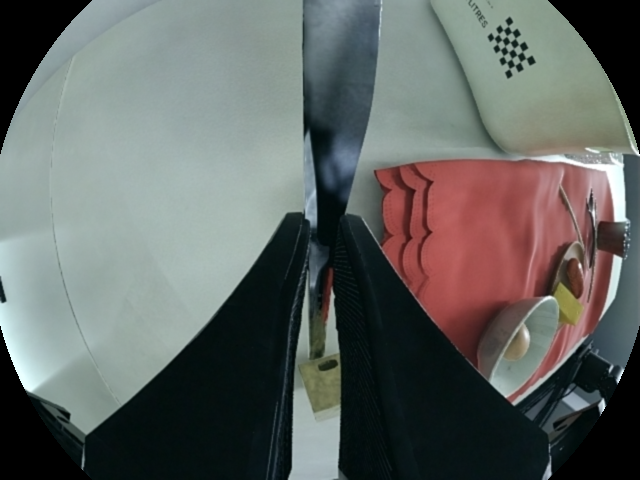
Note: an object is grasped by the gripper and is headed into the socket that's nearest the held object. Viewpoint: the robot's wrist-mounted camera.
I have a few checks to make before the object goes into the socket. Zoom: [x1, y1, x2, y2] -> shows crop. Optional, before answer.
[270, 290, 370, 390]
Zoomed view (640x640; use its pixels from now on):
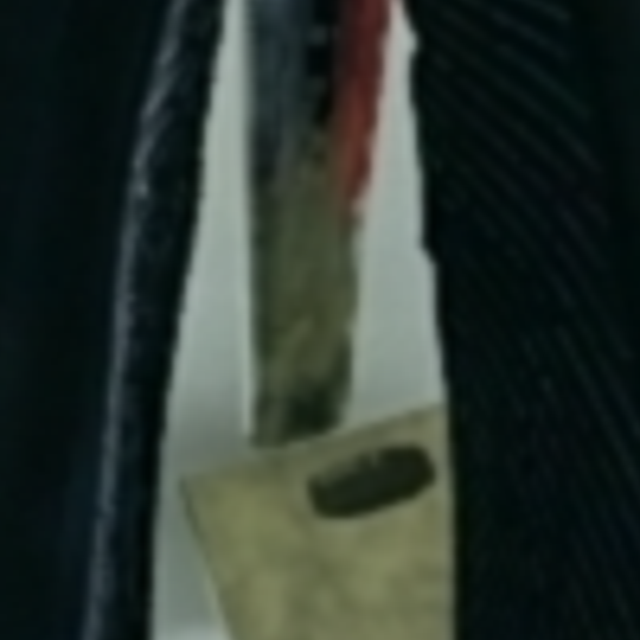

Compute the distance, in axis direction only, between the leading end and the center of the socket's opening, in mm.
5.4 mm

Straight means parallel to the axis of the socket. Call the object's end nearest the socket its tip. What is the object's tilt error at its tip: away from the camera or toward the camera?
The tip is off by 7° away from the camera.

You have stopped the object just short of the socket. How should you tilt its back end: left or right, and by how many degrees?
Left, 3°

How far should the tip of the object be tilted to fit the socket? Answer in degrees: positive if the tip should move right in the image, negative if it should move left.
+3°

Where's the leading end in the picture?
(296, 430)

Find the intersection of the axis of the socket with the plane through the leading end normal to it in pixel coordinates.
(371, 462)

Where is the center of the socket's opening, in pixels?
(371, 481)

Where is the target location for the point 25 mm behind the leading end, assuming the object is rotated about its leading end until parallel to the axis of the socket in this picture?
(287, 319)

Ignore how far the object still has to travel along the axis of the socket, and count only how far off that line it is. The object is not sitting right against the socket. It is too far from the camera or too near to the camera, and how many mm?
Too far from the camera, by 4.2 mm.

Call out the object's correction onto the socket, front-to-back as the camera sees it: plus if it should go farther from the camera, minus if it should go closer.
-4.2 mm

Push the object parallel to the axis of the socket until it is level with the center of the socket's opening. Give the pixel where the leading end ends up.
(298, 450)

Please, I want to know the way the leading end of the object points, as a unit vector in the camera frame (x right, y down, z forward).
[-0.03, 0.74, 0.68]

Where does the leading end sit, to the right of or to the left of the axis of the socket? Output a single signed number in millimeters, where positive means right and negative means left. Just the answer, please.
-7.8

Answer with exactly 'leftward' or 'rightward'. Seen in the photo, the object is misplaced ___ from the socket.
leftward
